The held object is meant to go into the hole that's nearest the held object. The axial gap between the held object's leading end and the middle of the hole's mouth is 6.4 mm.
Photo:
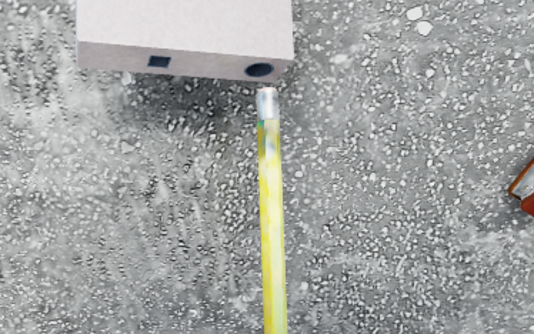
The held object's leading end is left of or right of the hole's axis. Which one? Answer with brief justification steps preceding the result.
Leading end at (266, 90), hole at (259, 70)
Gap along the axis ≈ 6.4 mm
Pushed straight in, it lands at (265, 72)
Its miss has a component of 6.3 px right
Scale that way ≈ 3.0 px/mm
Offset = 6.3 / 3.0 = 2.1 mm
=> Right
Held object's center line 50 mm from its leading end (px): (271, 235)
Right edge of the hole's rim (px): (272, 68)
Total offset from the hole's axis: 2.9 mm
